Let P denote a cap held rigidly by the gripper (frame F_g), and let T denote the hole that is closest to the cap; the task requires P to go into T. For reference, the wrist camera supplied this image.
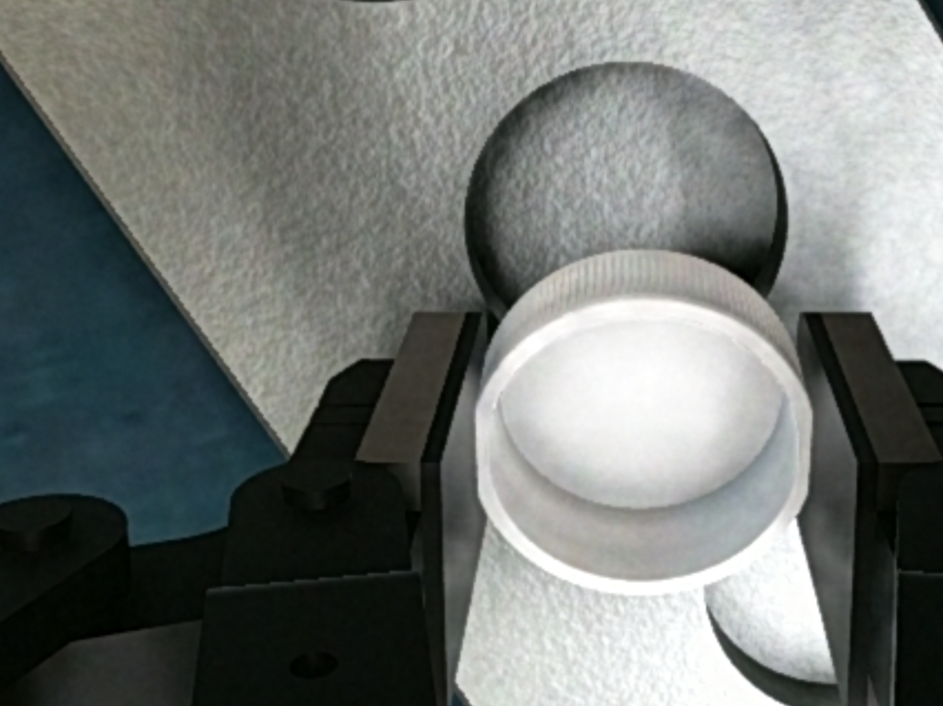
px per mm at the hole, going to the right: 9.8
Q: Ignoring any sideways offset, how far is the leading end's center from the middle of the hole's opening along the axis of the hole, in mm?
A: Hard to tell when looking along the axis: roughly 0 to 14 mm. A side view would settle it.
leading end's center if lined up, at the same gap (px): [629, 233]
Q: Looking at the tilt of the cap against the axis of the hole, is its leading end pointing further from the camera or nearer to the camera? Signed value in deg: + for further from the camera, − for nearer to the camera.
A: -11.7
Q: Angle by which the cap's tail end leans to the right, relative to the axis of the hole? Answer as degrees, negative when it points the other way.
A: -5.6
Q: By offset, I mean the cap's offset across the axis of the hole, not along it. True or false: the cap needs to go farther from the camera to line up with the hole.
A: False
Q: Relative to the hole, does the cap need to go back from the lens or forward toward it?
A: Forward toward the lens, 15 mm.
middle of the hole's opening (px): [627, 223]
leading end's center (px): [640, 381]
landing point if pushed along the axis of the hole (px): [637, 366]
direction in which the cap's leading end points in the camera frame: [0.00, -0.39, 0.92]
